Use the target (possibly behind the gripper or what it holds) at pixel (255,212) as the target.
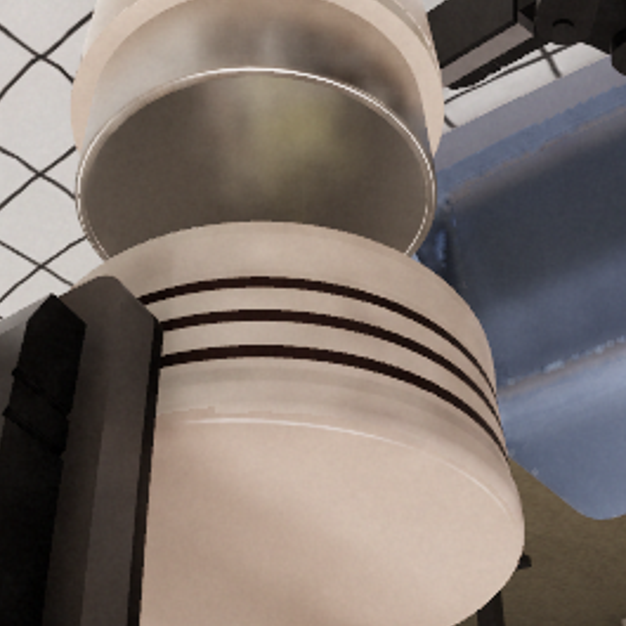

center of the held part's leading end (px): (261, 401)
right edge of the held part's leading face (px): (487, 404)
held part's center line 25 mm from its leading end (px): (261, 564)
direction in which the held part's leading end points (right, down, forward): [-0.02, -0.84, 0.54]
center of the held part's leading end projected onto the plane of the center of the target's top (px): (262, 236)
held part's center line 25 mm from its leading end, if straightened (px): (262, 574)
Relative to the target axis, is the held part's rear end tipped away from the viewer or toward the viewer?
toward
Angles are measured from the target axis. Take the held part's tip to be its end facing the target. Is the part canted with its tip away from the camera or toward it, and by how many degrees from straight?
Tip away from the camera, 7°
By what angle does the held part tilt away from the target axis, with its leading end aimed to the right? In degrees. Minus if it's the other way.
0
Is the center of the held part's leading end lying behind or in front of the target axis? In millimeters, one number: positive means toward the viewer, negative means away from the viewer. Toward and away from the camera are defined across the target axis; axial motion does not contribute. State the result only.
-6
